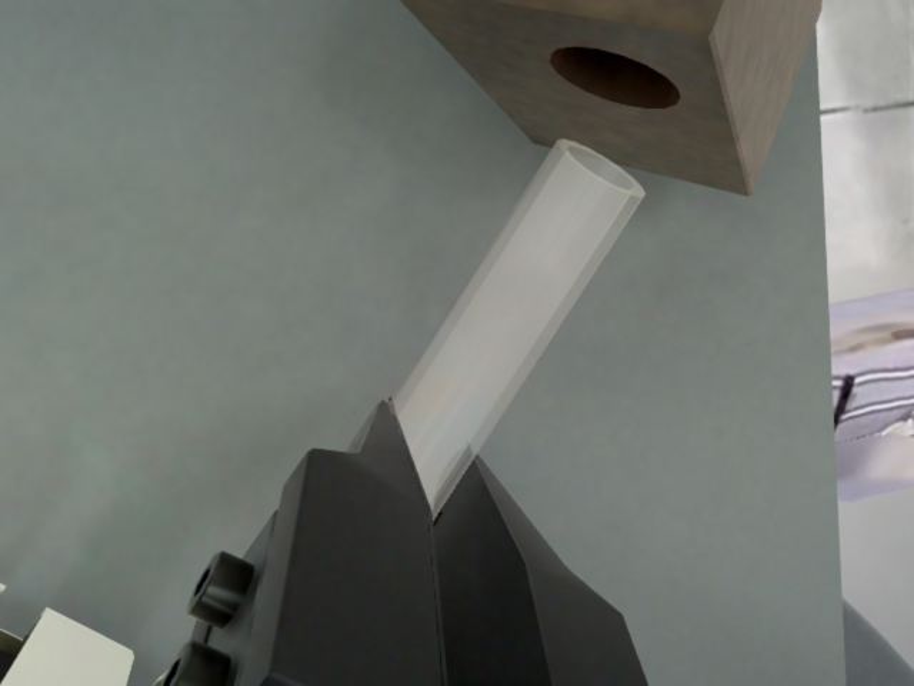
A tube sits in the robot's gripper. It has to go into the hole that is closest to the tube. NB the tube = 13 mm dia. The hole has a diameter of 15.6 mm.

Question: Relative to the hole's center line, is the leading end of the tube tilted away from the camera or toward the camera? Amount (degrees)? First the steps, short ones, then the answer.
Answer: If it were straight, the tube would be seen about 77° from end-on
It's seen about 78° from end-on
Its tail end leans 78 - 77 = 1° away from the camera, so its leading end points toward the camera
So: toward, 1°

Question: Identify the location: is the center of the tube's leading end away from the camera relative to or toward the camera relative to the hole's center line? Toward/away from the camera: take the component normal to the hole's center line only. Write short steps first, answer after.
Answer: Leading end at (600, 168), hole at (613, 79)
Gap along the axis ≈ 7.8 mm
Pushed straight in, it lands at (622, 109)
Its miss has a component of 25.5 px away from the camera
Scale that way ≈ 2.73 px/mm
Offset = 25.5 / 2.73 = 9.3 mm
So: away

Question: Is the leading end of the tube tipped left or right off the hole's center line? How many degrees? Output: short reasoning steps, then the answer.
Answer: Leading end at (600, 168)
30 mm back along its center line: (472, 368)
If it were straight, that would be at (518, 392)
The difference has a component of 51.9 px left
At about 7.84 px/mm, that's 51.9 / 7.84 = 6.6 mm
Its tail end leans asin(6.6 / 30) = 13° that way, so its leading end points right
So: right, 13°
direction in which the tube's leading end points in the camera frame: [0.54, -0.84, -0.07]
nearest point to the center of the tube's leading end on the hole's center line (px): (589, 144)
